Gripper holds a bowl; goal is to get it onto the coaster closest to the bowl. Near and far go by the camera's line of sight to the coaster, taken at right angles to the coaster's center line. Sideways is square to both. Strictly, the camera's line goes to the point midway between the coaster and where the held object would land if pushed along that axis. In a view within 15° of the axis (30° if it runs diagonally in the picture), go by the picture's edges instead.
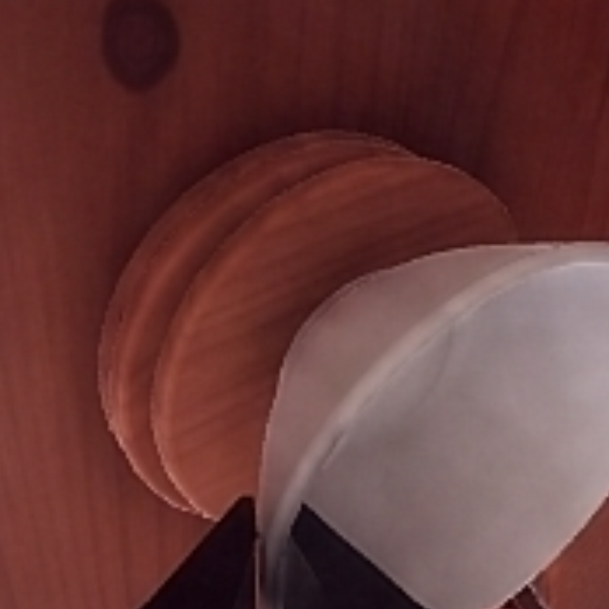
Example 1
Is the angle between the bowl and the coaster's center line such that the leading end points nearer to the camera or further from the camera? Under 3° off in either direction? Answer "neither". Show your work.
If it were straight, the bowl would be seen about 50° from end-on
It's seen about 51° from end-on
Its rear end leans 51 - 50 = 1° further from the camera, so its leading end points nearer to the camera
Final answer: neither
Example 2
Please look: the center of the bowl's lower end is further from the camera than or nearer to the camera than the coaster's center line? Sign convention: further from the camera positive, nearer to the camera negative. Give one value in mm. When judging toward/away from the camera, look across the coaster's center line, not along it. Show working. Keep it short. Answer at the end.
Leading end at (368, 360), coaster at (365, 371)
Gap along the axis ≈ 4.3 mm
Pushed straight on, it lands at (356, 348)
Its miss has a component of 23.2 px nearer to the camera
Scale that way ≈ 3.29 px/mm
Offset = 23.2 / 3.29 = 7.1 mm
Final answer: -7.1
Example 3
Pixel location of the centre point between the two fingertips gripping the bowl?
(270, 534)
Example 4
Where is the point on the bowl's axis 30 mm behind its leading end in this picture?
(467, 456)
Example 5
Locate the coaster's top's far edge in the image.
(448, 451)
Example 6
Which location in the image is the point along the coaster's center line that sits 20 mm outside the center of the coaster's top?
(424, 430)
